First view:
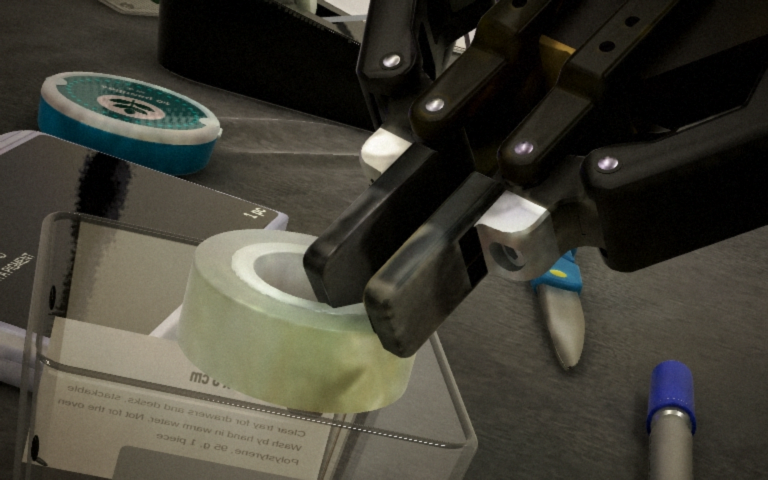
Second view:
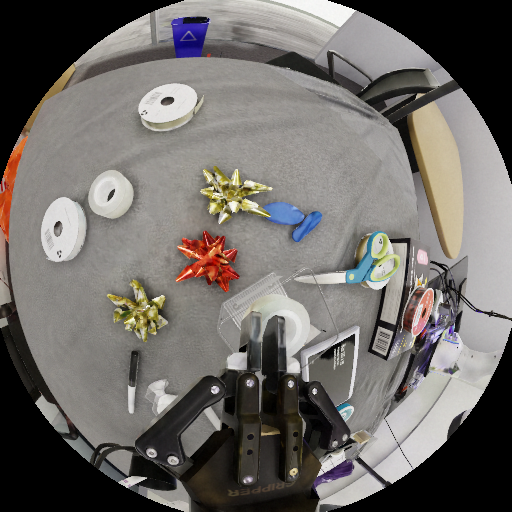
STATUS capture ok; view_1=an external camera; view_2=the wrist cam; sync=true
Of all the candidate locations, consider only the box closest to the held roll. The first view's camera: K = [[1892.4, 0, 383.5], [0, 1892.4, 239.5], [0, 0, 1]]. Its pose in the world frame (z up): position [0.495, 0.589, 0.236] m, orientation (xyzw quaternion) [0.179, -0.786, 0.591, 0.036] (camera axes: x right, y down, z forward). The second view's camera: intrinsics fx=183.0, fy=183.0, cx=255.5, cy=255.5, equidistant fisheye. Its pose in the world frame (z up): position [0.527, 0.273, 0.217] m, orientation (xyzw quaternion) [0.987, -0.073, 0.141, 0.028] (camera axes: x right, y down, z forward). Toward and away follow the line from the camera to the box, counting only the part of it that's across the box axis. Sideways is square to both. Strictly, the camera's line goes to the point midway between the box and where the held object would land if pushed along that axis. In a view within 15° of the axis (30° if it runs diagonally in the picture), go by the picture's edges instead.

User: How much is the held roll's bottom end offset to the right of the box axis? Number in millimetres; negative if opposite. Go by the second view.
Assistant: -3.2
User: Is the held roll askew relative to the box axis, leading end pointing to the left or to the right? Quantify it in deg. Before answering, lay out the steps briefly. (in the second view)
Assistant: Leading end at (271, 324)
10 mm back along its center line: (276, 328)
If it were straight, that would be at (276, 328)
The difference has a component of 0.5 px to the right
At about 1.24 px/mm, that's 0.5 / 1.24 = 0.4 mm
Its back end leans asin(0.4 / 10) = 2° that way, so its leading end points to the left
So: Left, 2 degrees
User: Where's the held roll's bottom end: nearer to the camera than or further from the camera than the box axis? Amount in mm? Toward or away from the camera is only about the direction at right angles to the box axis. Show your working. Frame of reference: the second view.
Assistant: The second view: leading end at (271, 324), box at (289, 336)
The first view: leading end at (292, 356), box at (248, 318)
Let g be the gap along the axis, d the offset away from the second view's camera, and s the offset to the right in the second view
s ≈ -3.2 mm
In the second view it looks -18.4 mm out along the axis: 0.62 g + 0.79 d + 0.01 s = -18.4
In the first view it looks -5.6 mm out along the axis: 0.93 g + 0.33 d - 0.12 s = -5.6
Solving: g = 2.5 mm, d = -25.2 mm
So: Nearer, 25.2 mm
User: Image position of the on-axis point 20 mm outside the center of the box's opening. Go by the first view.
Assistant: (269, 240)
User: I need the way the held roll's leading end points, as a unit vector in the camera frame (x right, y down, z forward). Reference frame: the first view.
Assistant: [-0.24, 0.91, 0.34]
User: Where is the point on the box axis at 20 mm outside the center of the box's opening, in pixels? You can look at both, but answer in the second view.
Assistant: (299, 346)
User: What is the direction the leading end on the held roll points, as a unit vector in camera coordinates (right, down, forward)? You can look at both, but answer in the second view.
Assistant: [-0.29, 0.02, 0.96]
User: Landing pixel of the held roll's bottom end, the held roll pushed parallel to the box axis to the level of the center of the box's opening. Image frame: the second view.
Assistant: (270, 323)
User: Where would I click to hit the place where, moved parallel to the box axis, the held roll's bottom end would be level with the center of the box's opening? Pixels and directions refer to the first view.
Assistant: (289, 367)
